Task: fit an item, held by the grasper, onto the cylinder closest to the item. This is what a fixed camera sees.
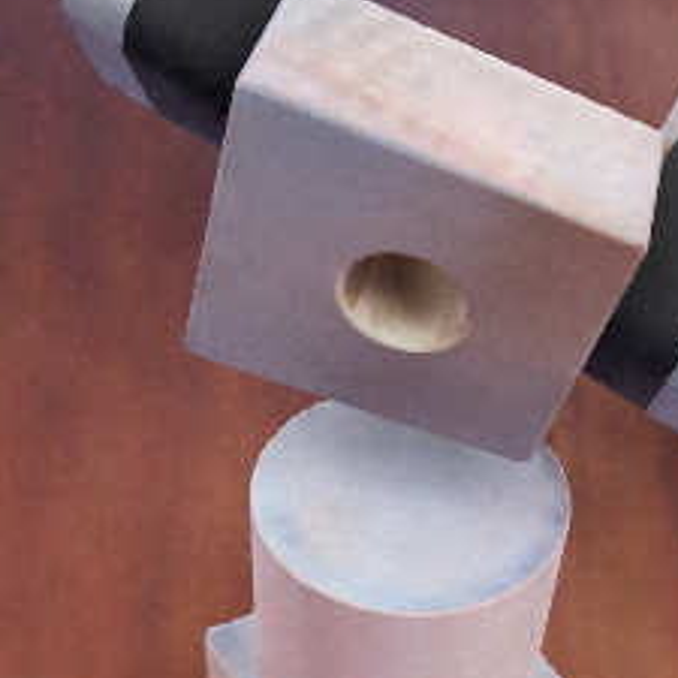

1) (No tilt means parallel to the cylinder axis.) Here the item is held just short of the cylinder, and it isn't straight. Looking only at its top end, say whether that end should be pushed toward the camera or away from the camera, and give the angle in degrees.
Away from the camera, 6°
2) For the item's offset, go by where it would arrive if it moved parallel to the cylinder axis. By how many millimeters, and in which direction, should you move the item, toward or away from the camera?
4.8 mm toward the camera
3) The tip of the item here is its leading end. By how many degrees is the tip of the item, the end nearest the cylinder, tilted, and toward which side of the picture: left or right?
11° to the left
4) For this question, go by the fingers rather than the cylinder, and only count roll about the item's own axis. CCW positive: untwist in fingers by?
-16°
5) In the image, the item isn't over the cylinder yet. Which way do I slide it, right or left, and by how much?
Right, 3.9 mm
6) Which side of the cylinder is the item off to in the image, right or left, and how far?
Left, 3.9 mm
